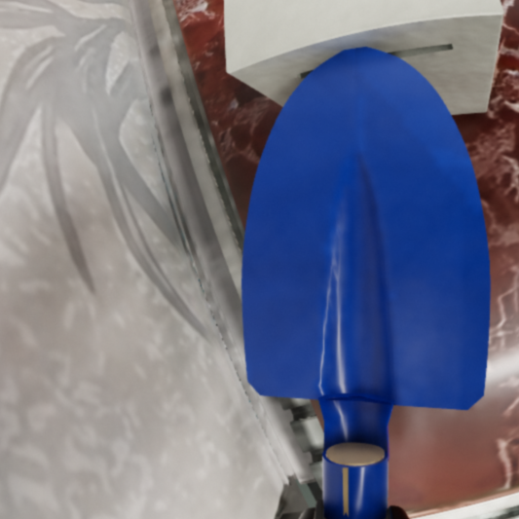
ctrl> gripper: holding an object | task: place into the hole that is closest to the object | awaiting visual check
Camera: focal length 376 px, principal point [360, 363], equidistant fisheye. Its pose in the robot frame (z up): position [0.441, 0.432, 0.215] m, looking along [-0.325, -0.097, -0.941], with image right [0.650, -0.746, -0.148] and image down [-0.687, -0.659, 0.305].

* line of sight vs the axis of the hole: 61°
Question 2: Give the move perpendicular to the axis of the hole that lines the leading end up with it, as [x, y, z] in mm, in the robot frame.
[2.9, -2.6, -9.1]
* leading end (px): [355, 49]
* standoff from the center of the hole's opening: 0.5 mm
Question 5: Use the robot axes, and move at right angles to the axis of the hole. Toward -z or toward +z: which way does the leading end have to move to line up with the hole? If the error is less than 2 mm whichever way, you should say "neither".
-z
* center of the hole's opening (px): [373, 59]
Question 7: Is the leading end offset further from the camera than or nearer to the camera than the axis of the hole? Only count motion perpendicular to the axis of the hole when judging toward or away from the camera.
nearer
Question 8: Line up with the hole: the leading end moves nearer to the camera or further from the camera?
further
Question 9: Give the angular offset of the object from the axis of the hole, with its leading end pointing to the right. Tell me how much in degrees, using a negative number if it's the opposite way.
6
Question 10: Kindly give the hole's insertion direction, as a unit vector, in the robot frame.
[0.66, 0.75, 0.00]
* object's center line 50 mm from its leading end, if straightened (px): [380, 220]
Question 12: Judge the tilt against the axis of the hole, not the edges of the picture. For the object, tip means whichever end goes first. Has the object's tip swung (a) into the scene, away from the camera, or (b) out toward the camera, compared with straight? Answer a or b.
a
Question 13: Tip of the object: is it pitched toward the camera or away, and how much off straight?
Away, 7°
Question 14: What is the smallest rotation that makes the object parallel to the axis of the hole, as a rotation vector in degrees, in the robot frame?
[5, -5, 6]
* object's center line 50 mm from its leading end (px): [355, 219]
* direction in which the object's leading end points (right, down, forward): [0.00, -0.98, -0.18]
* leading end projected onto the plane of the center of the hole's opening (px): [355, 47]
